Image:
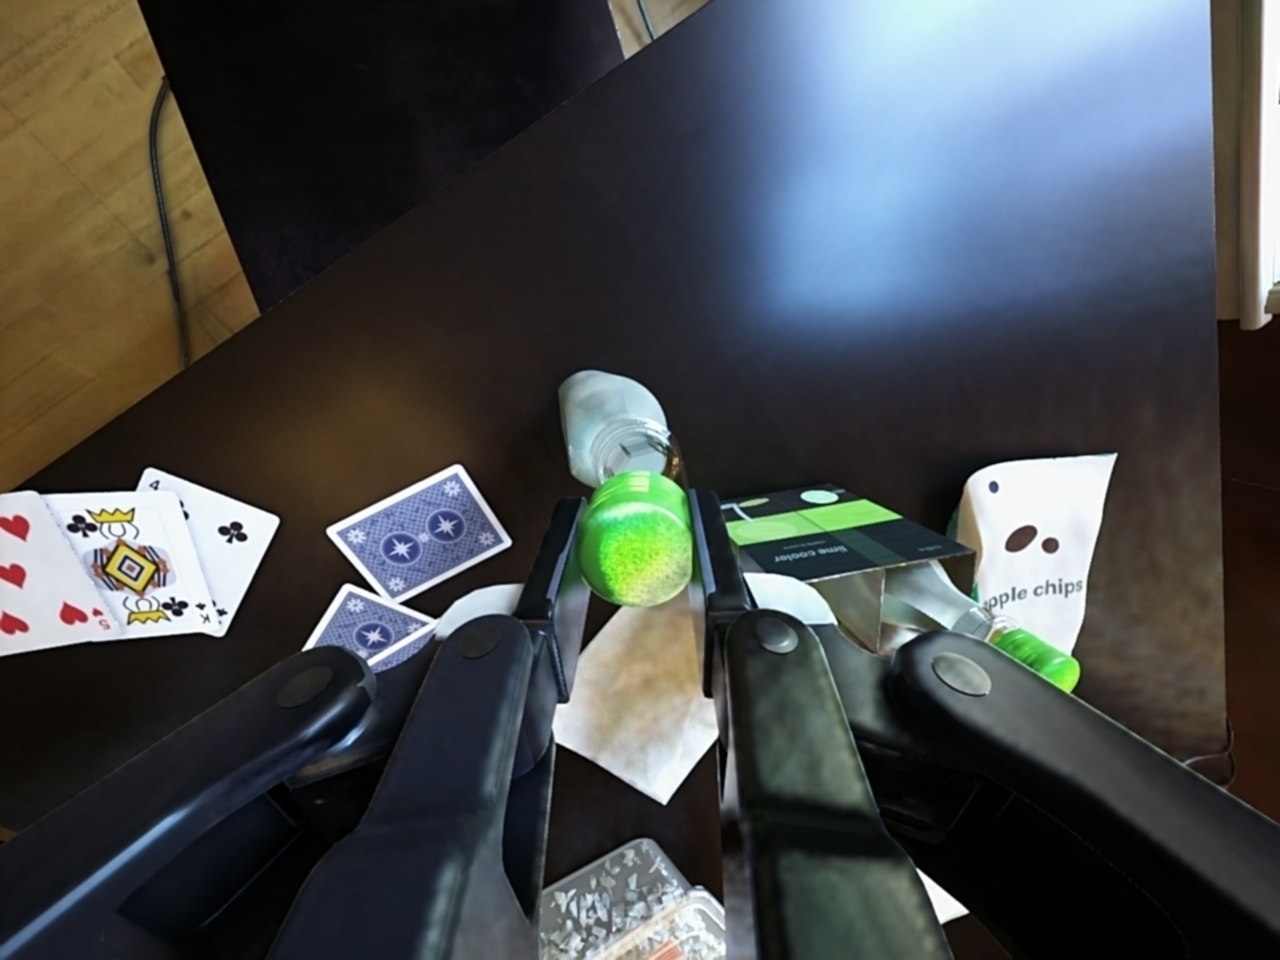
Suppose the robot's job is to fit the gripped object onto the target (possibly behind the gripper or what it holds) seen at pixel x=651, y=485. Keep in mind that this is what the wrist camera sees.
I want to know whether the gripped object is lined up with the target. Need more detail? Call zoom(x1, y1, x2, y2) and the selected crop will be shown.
zoom(540, 410, 730, 600)
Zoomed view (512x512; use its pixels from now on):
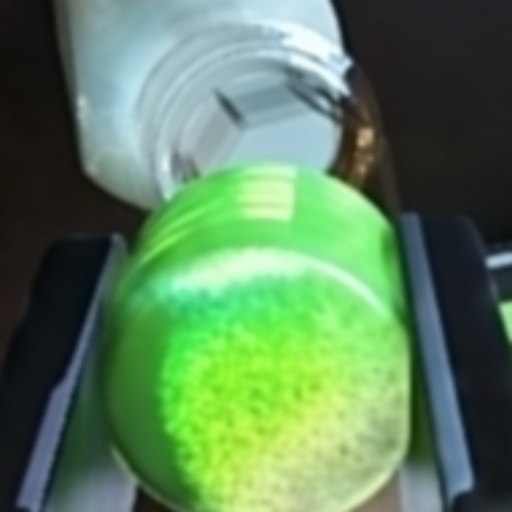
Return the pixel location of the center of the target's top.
[299, 202]
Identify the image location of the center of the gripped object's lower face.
[267, 296]
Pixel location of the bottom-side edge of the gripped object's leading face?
[268, 418]
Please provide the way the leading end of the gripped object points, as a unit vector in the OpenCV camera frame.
[0.05, -0.36, 0.93]
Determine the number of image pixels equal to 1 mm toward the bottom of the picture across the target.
10.0
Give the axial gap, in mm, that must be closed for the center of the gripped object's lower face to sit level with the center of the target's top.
6.3 mm
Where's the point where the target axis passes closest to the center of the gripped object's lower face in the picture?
[316, 223]
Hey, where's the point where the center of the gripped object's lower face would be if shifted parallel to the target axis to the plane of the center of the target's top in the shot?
[254, 271]
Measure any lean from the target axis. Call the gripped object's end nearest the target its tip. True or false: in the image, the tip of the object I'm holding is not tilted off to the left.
True
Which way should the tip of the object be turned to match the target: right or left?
Left
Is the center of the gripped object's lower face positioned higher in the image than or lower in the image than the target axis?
Lower
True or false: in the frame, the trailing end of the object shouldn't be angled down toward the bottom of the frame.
True
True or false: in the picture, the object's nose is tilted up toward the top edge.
True
